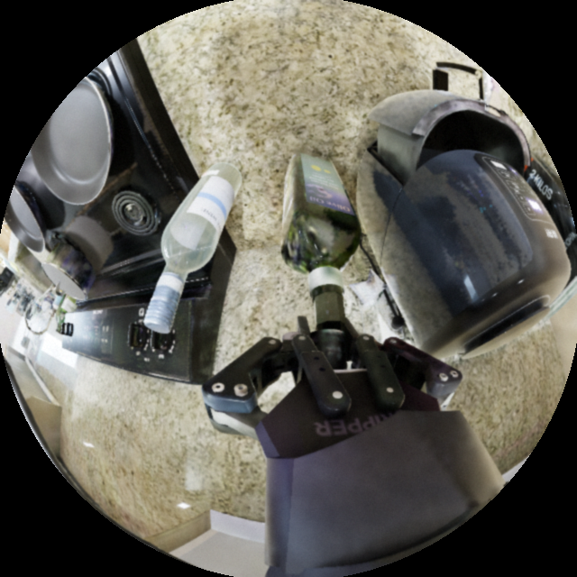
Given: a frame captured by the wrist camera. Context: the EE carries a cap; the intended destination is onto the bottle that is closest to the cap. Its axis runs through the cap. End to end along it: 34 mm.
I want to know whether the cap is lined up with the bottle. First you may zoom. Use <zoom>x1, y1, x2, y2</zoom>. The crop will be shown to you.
<zoom>280, 280, 380, 380</zoom>
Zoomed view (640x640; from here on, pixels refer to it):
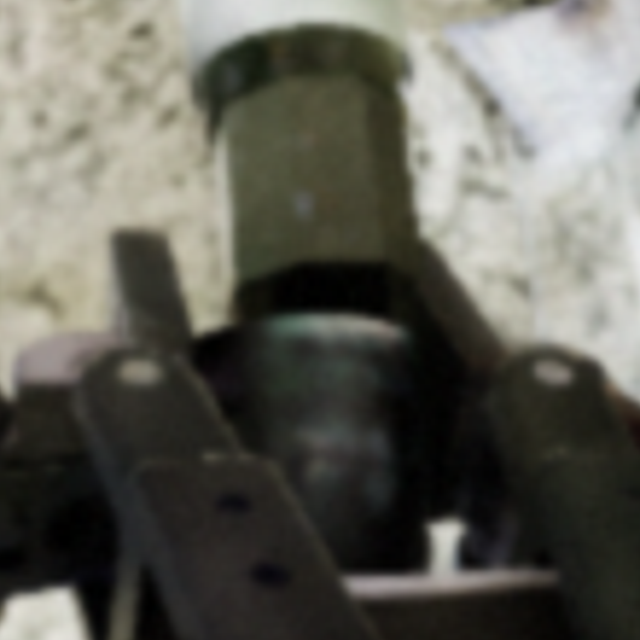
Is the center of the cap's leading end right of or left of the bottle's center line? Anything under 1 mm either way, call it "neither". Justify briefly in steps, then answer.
Leading end at [291, 358], bottle at [325, 302]
Gap along the axis ≈ 7.2 mm
Pushed straight on, it lands at [287, 305]
Its miss has a component of 37.7 px left
Scale that way ≈ 8.06 px/mm
Offset = 37.7 / 8.06 = 4.7 mm
Answer: Left
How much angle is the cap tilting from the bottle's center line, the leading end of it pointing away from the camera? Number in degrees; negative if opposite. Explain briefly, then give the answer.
If it were straight, the cap would be seen about 69° from end-on
It's seen about 72° from end-on
Its rear end leans 72 - 69 = 3° farther from the camera, so its leading end points closer to the camera
Answer: -3
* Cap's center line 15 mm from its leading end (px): [297, 478]
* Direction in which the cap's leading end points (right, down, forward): [0.02, -0.85, 0.52]
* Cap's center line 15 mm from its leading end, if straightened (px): [299, 476]
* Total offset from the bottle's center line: 4.7 mm
